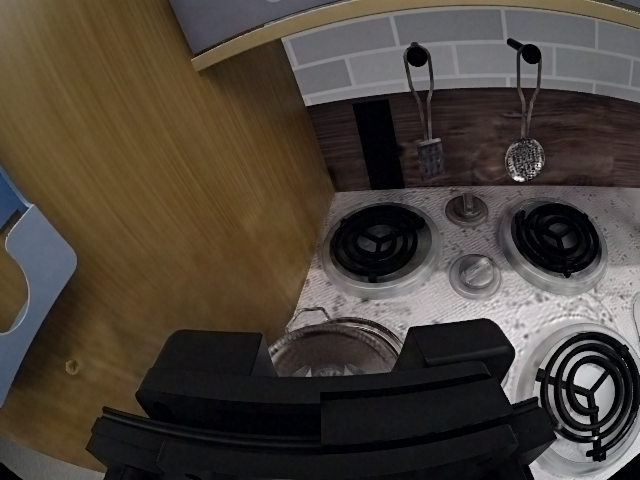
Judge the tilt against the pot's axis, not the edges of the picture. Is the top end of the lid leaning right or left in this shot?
Right.
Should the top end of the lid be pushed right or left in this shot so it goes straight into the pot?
Left.
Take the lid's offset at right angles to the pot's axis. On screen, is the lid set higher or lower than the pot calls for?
lower
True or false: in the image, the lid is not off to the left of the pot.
False
